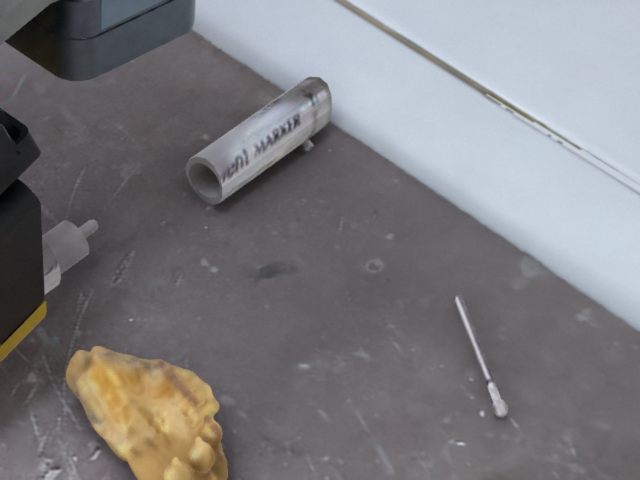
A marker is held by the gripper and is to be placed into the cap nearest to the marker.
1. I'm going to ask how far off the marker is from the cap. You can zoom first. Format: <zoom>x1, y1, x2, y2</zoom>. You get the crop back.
<zoom>0, 80, 240, 320</zoom>
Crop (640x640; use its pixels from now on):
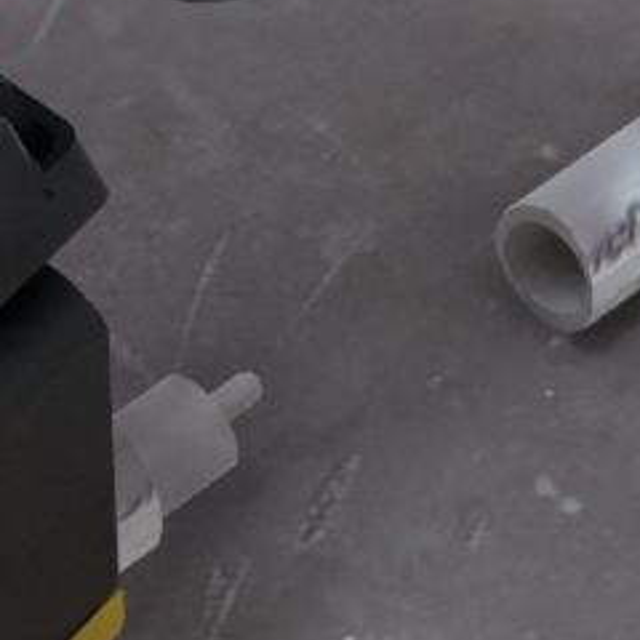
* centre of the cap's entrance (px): (545, 267)
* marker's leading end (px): (257, 380)
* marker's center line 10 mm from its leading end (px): (182, 434)
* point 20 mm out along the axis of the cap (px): (401, 368)
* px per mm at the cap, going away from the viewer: 4.5
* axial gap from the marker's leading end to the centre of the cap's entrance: 35.3 mm
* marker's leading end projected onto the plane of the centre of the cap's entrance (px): (516, 200)
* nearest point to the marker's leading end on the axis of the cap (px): (288, 448)

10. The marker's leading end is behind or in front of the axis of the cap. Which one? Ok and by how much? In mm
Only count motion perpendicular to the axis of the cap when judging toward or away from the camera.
3.4 mm in front

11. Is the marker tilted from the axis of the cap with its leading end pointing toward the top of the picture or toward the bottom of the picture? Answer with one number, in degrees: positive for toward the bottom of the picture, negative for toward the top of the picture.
-0.9
